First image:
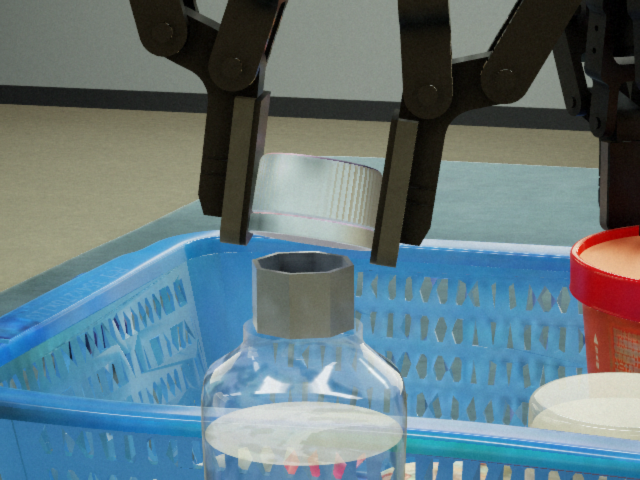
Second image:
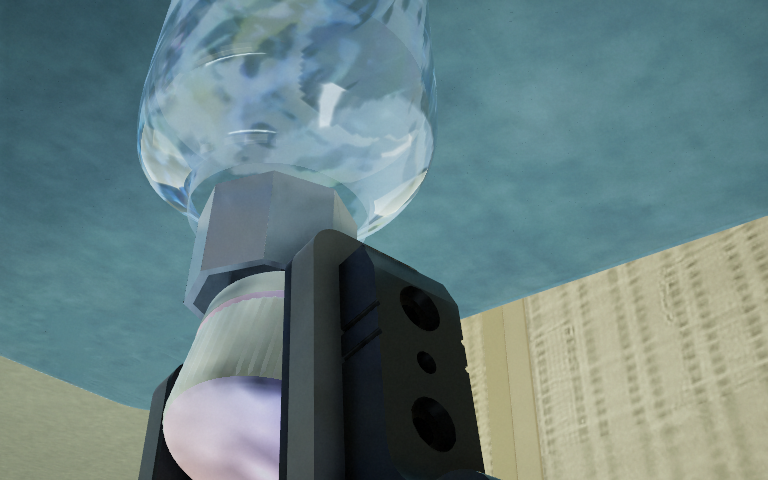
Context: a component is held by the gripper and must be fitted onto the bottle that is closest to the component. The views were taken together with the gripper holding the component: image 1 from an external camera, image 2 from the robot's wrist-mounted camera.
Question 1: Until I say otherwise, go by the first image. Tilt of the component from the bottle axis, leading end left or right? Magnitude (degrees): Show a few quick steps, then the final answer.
Leading end at (310, 241)
20 mm back along its center line: (322, 163)
If it were straight, that would be at (309, 163)
The difference has a component of 12.5 px right
At about 3.96 px/mm, that's 12.5 / 3.96 = 3.2 mm
Its rear end leans asin(3.2 / 20) = 9° that way, so its leading end points left
So: 9 degrees left
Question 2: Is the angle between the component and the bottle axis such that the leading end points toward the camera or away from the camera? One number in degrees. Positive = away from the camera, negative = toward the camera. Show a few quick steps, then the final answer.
If it were straight, the component would be seen about 77° from end-on
It's seen about 93° from end-on
Its rear end leans 93 - 77 = 16° away from the camera, so its leading end points toward the camera
So: -16
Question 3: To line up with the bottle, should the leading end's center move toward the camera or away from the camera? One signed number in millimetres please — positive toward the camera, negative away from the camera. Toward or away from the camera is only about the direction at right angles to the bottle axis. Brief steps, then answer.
The first image: leading end at (310, 241), bottle at (302, 262)
The second image: leading end at (304, 349), bottle at (269, 306)
Let g be the gap along the axis, d the offset away from the first image's camera, and s the offset to the right in the first image
s ≈ 2.1 mm
In the first image it looks 5.3 mm out along the axis: 0.97 g + 0.23 d = 5.3
In the second image it looks 6.1 mm across the axis (right is positive): -0.91 d + 0.41 s = 6.1
Solving: g = 6.8 mm, d = -5.8 mm
So: -5.8
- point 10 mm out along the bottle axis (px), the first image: (302, 224)
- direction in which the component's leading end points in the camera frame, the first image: [-0.15, 0.99, -0.06]
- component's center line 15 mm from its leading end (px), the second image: (280, 426)
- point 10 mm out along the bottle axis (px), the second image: (262, 363)
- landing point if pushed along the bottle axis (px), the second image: (307, 311)
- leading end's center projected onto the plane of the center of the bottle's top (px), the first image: (310, 267)
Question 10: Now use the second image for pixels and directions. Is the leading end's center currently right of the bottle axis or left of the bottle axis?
right
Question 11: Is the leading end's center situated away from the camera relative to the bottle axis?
yes
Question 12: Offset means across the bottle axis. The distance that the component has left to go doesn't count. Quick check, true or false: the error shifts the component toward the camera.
False
